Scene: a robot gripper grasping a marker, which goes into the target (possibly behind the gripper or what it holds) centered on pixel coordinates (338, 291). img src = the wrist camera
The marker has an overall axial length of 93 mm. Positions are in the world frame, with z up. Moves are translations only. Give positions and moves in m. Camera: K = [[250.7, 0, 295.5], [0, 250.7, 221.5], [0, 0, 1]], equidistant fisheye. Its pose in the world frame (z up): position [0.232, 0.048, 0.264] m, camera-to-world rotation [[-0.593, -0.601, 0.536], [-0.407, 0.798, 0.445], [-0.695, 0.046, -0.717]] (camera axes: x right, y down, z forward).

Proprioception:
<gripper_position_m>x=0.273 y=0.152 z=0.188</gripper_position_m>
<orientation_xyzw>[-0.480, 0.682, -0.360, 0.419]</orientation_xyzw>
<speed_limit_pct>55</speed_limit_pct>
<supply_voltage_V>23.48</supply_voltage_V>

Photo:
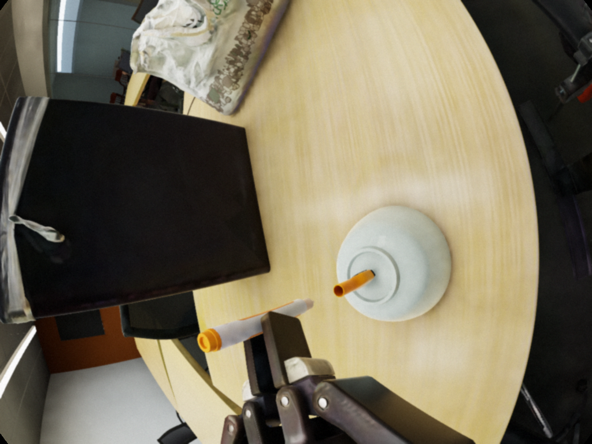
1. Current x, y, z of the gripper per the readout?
x=0.273 y=0.152 z=0.188
